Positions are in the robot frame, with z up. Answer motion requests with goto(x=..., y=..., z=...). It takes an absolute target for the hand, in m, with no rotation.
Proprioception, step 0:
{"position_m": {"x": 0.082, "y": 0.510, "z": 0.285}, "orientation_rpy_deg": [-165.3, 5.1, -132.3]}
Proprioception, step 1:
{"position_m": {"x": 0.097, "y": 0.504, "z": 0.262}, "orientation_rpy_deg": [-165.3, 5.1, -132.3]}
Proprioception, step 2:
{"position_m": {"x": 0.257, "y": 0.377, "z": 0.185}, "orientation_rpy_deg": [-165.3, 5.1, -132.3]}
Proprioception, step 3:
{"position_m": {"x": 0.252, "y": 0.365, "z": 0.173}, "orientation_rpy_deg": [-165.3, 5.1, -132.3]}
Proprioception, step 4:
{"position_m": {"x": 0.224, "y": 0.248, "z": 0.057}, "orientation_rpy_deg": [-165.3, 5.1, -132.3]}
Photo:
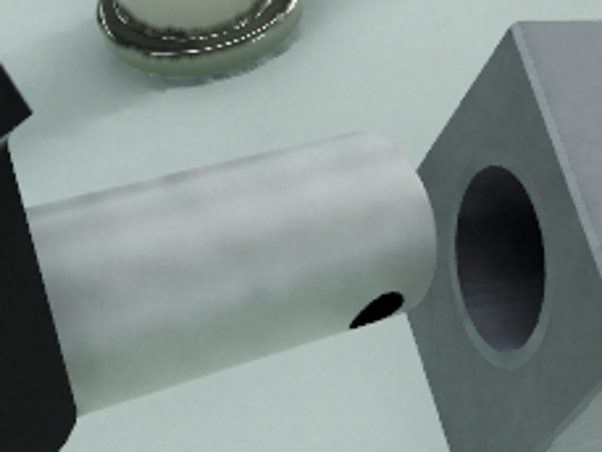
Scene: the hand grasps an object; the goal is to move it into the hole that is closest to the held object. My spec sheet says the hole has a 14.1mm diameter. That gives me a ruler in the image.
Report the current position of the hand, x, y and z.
{"x": 0.224, "y": 0.248, "z": 0.057}

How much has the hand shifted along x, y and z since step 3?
{"x": -0.028, "y": -0.117, "z": -0.116}

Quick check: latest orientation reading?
[-165.3, 5.1, -132.3]
